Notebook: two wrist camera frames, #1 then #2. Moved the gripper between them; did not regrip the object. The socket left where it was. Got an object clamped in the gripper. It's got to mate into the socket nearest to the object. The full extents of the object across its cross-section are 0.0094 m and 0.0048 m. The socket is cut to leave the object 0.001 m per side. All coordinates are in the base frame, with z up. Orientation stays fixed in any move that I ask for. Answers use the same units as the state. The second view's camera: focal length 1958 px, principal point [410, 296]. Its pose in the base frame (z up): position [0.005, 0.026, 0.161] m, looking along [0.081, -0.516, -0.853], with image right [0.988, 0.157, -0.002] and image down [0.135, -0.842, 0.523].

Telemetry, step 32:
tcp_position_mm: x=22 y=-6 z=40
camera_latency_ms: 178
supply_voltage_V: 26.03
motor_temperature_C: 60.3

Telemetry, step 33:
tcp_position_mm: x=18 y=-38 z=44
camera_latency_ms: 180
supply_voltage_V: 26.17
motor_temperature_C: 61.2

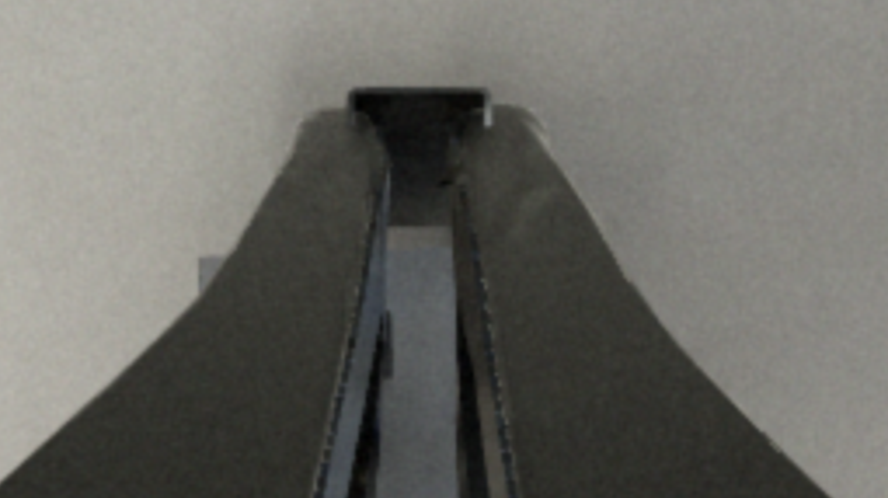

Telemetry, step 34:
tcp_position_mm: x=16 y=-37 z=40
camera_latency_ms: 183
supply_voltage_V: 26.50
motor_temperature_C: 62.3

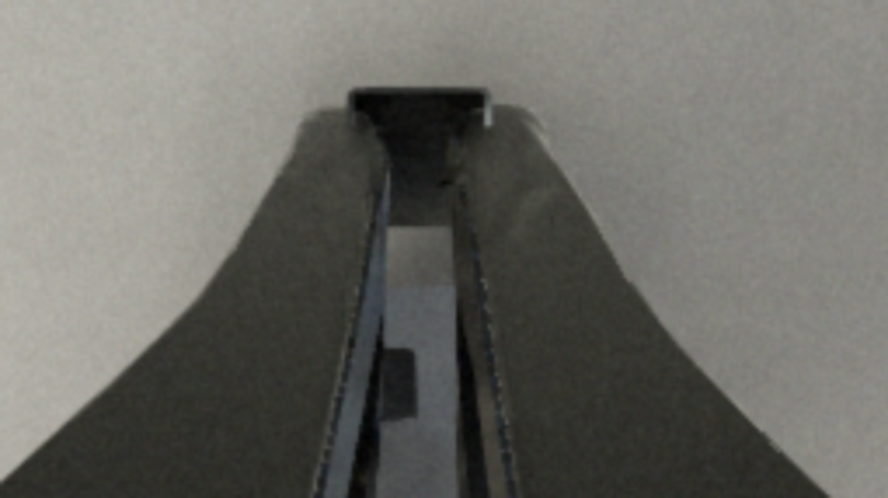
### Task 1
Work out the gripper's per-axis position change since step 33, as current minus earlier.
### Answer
x=-2 y=1 z=-4

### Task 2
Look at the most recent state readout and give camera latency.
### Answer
183 ms

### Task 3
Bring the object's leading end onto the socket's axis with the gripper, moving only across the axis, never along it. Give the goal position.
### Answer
x=9 y=-39 z=40
